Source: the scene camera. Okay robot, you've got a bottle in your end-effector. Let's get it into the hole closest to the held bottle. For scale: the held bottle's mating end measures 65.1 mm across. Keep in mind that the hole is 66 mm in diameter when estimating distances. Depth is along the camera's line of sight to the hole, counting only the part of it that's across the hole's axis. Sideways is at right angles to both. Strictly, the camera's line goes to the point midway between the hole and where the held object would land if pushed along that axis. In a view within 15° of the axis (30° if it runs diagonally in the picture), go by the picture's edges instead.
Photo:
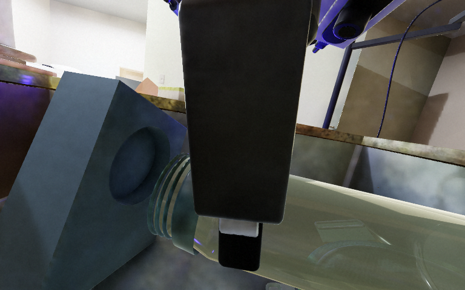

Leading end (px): [174, 190]
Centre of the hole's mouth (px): [147, 164]
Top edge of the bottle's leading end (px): [188, 153]
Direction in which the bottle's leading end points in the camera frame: [-0.97, -0.21, 0.13]
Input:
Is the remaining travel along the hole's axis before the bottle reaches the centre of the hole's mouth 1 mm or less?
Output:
No
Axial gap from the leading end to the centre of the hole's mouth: 30.3 mm
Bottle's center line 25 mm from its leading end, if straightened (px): [204, 197]
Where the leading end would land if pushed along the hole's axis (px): [141, 181]
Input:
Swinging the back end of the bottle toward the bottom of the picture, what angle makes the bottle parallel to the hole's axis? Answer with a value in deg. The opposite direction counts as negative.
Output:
0
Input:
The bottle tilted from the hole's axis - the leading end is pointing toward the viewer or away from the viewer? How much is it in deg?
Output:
0 deg
